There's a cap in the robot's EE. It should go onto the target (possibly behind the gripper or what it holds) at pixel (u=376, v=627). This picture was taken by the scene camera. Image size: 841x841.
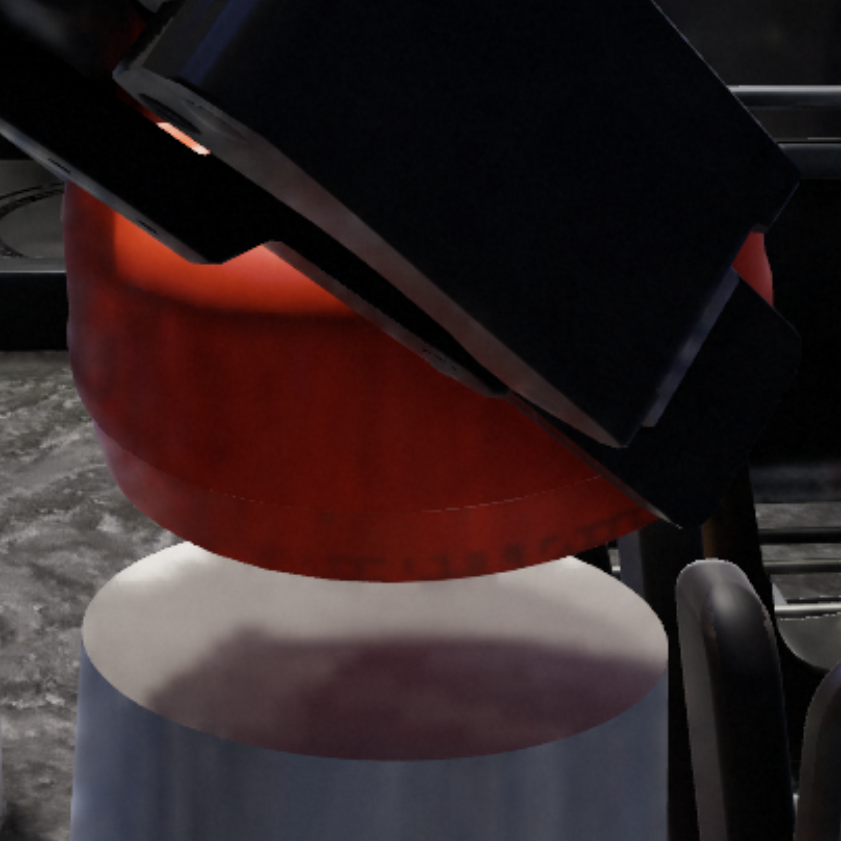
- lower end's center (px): (427, 399)
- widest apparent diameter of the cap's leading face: 658 px
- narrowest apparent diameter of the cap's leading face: 336 px
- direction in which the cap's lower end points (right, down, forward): [0.07, 0.82, 0.57]
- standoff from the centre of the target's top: 27.6 mm
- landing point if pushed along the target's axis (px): (418, 629)

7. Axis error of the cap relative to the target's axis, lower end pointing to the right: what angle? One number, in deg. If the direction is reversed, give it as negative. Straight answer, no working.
6

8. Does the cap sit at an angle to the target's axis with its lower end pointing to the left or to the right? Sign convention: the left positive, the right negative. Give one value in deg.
-6

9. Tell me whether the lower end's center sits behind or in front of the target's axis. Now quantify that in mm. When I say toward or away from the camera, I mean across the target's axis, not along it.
in front, 0.1 mm

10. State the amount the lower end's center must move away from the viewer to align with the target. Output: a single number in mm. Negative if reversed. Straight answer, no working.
0.1

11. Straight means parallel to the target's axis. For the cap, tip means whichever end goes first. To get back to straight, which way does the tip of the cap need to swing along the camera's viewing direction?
Toward the camera

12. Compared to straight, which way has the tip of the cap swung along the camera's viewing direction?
Away from the camera
